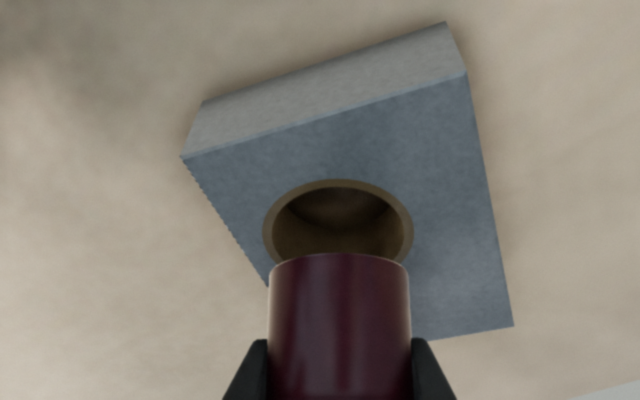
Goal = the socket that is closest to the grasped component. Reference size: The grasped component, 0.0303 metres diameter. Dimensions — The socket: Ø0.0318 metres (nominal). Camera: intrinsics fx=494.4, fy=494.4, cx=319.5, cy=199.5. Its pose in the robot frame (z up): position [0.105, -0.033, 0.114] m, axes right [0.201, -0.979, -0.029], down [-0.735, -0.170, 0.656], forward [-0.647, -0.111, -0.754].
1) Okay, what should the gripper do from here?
Tilt the grasped component's back end 22° to the near side, pivoting on its leading end. Move the grasped component 0.6 mm to the far side. Then slide it straight in.
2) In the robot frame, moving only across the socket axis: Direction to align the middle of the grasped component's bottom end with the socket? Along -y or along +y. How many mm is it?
0.1 mm +y
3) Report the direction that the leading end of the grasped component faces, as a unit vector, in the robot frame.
[0.37, 0.10, -0.93]
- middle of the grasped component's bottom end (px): (338, 276)
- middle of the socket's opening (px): (337, 237)
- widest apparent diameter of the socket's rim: 132 px
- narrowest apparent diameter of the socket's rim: 94 px
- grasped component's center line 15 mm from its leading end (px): (339, 346)
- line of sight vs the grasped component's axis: 72°
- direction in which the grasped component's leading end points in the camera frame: [0.01, -0.89, 0.45]
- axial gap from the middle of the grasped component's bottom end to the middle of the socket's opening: 12.6 mm
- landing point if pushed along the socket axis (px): (338, 236)
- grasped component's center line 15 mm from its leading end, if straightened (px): (338, 335)
